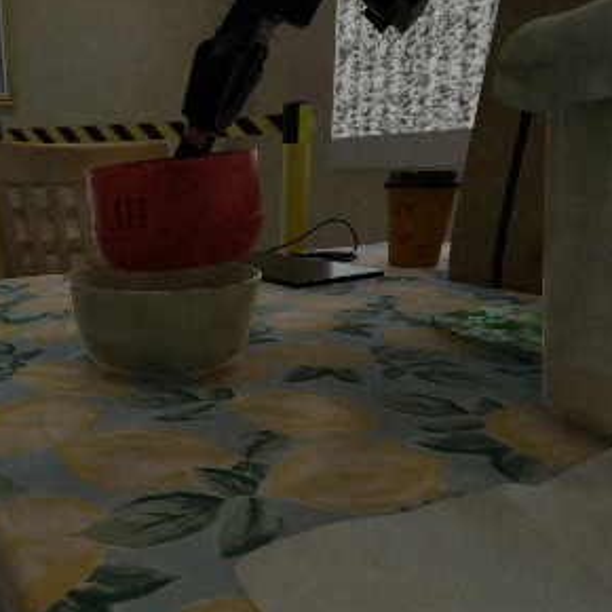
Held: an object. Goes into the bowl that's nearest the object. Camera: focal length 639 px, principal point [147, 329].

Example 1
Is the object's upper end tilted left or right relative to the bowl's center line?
left
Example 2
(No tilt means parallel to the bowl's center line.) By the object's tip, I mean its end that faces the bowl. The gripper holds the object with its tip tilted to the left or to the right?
The tip is tilted to the right.
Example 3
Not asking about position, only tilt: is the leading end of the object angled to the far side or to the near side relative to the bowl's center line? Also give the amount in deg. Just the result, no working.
far side, 2°
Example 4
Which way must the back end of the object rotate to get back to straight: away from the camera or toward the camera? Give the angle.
Away from the camera, 2°
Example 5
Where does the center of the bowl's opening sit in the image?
[161, 273]
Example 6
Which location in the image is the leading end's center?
[179, 256]
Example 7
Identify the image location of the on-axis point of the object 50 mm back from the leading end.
[172, 187]
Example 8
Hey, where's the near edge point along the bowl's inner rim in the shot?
[160, 291]
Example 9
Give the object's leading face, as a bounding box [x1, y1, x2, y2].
[107, 243, 253, 272]
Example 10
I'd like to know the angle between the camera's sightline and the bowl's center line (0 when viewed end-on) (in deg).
81°
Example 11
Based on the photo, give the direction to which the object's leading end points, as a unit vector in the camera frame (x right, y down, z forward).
[0.11, 0.96, 0.27]
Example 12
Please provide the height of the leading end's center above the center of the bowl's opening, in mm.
12.2 mm
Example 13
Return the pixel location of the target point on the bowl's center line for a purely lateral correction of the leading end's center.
[161, 256]
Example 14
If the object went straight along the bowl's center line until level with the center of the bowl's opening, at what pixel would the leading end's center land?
[180, 273]
